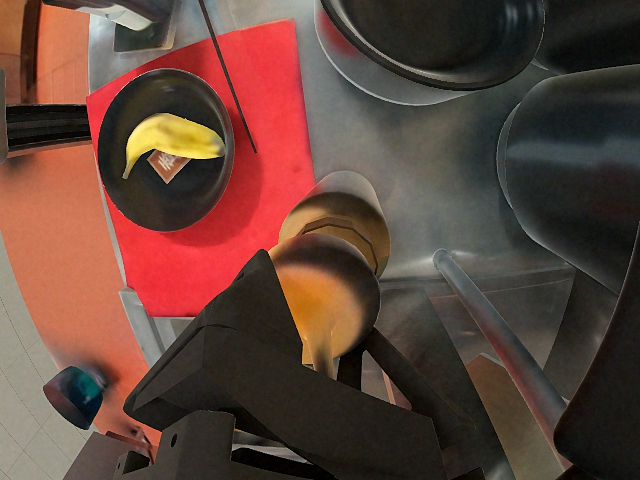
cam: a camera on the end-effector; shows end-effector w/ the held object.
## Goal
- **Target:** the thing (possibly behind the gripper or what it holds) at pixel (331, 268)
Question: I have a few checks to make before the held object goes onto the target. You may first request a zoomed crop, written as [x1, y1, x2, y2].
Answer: [160, 130, 420, 390]
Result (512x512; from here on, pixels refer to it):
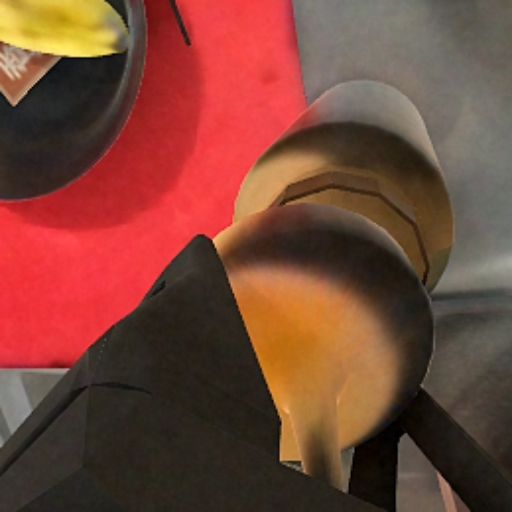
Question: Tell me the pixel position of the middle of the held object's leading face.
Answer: (300, 323)
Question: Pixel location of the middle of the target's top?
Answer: (338, 273)
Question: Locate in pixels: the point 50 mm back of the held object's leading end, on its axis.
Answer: (342, 469)
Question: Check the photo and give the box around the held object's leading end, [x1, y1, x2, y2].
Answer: [175, 203, 419, 419]
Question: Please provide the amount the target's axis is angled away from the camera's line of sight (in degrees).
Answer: 24.8 degrees
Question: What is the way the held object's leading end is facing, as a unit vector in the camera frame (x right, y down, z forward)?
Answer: [-0.17, -0.36, 0.92]
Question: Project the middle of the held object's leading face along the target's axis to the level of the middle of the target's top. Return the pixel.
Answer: (308, 263)
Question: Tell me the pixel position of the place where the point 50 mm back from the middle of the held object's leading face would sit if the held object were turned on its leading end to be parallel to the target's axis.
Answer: (280, 464)
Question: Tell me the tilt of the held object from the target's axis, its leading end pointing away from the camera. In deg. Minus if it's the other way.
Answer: -1.3
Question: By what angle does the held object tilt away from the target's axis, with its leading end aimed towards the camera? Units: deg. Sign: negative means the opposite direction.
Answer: 1.3
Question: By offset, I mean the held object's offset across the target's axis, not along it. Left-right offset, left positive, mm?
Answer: 9 mm
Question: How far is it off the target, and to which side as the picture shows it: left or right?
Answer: 9 mm to the left
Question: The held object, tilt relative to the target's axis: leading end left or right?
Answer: left
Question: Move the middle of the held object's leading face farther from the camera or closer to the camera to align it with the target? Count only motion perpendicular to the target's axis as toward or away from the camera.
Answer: farther
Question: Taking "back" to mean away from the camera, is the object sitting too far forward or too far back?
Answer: too far forward
